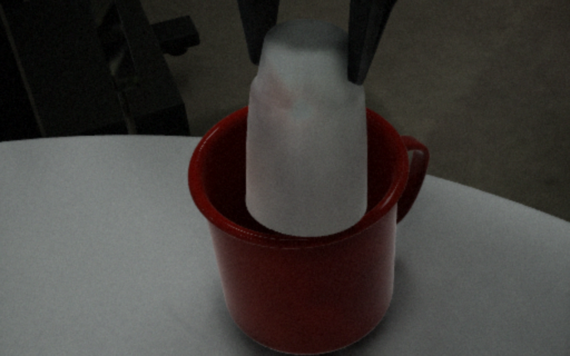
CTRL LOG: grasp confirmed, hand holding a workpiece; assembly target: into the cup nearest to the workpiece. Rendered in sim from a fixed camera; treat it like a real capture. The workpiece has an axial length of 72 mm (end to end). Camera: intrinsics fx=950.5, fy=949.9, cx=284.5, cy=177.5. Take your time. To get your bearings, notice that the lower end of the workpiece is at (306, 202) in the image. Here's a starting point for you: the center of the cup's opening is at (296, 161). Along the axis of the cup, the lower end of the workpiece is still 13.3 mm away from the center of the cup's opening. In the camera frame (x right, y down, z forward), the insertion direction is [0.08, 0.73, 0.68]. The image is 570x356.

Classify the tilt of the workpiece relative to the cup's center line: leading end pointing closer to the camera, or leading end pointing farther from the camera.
Closer
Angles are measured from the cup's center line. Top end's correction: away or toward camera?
toward
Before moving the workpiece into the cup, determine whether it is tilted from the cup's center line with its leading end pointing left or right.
Left
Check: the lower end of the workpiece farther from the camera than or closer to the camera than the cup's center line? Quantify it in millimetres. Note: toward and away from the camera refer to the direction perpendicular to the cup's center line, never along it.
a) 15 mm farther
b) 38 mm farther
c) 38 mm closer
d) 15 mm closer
c
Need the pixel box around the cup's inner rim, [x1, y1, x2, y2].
[198, 99, 396, 234]
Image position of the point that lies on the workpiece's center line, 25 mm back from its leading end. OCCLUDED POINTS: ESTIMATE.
(308, 144)
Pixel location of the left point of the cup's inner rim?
(196, 170)
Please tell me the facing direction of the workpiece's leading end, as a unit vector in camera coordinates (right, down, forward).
[-0.02, 0.85, 0.53]
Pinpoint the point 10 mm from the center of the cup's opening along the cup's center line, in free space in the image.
(294, 143)
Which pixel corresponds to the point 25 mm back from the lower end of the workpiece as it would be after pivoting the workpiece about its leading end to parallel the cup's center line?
(301, 152)
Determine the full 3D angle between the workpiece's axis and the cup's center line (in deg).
12
